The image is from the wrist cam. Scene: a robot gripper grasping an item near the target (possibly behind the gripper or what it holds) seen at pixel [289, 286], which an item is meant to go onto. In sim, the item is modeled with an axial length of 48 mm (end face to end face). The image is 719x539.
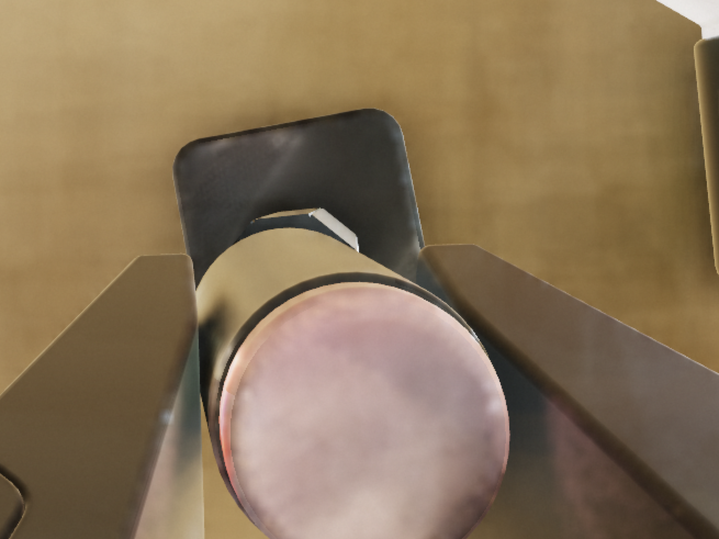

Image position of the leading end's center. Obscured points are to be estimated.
(289, 329)
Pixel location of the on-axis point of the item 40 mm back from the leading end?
(350, 411)
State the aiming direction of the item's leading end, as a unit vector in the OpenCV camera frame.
[0.02, 0.06, 1.00]
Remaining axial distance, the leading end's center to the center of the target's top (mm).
Hard to tell when looking along the axis: about 0 to 14 mm. A side view would help.
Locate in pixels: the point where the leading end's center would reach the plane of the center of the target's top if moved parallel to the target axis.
(291, 326)
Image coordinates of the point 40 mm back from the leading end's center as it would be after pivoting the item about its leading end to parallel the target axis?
(257, 395)
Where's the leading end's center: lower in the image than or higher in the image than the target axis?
Lower
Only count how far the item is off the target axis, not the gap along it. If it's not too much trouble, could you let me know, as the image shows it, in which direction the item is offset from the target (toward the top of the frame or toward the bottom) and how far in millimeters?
Toward the bottom of the frame, 3 mm
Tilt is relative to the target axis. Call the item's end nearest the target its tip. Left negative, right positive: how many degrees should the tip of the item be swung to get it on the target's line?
8°
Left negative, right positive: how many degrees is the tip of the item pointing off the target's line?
-8°
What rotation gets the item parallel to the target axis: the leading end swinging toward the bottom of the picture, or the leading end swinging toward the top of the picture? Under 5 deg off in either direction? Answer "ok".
ok
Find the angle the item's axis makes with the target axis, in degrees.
8 deg
